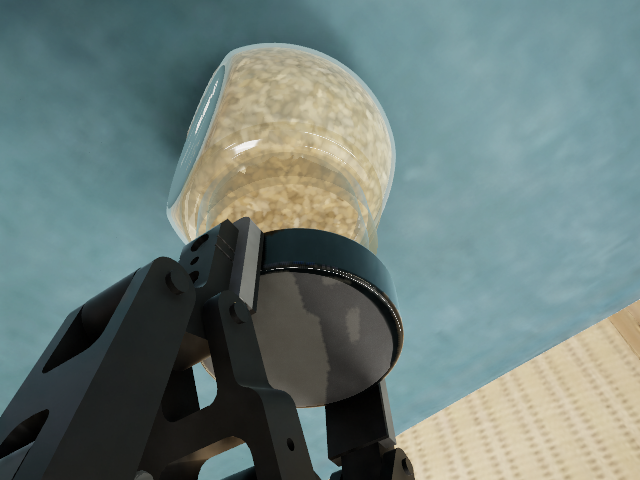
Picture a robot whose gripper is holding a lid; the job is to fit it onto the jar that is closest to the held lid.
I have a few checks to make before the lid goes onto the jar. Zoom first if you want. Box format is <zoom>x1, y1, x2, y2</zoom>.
<zoom>110, 90, 440, 420</zoom>
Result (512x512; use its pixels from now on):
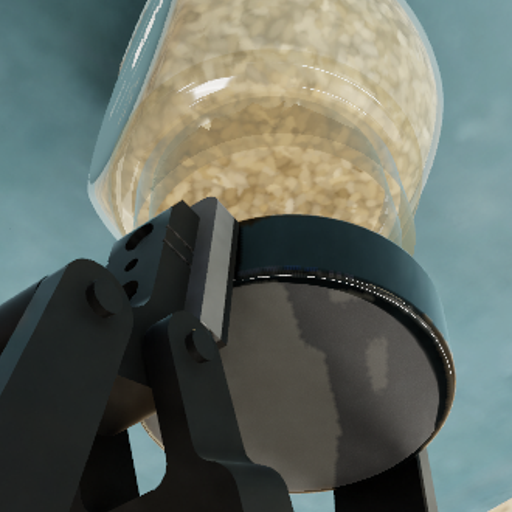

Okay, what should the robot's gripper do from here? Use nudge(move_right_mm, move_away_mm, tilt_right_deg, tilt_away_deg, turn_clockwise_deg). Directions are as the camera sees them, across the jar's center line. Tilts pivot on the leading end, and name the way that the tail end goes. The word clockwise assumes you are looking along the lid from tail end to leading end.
nudge(-1.9, -16.8, 6, 2, 0)

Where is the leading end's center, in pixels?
(294, 333)

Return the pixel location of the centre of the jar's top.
(276, 255)

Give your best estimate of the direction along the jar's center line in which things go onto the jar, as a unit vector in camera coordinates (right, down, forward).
[-0.12, -0.62, 0.78]

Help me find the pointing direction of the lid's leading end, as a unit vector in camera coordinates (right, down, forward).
[-0.01, -0.60, 0.80]

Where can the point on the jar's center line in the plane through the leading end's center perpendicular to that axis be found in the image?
(279, 278)

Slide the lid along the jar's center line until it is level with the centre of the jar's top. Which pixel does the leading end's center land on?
(291, 310)

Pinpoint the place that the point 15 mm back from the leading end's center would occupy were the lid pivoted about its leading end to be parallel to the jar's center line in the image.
(301, 385)

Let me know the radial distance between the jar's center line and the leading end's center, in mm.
17 mm
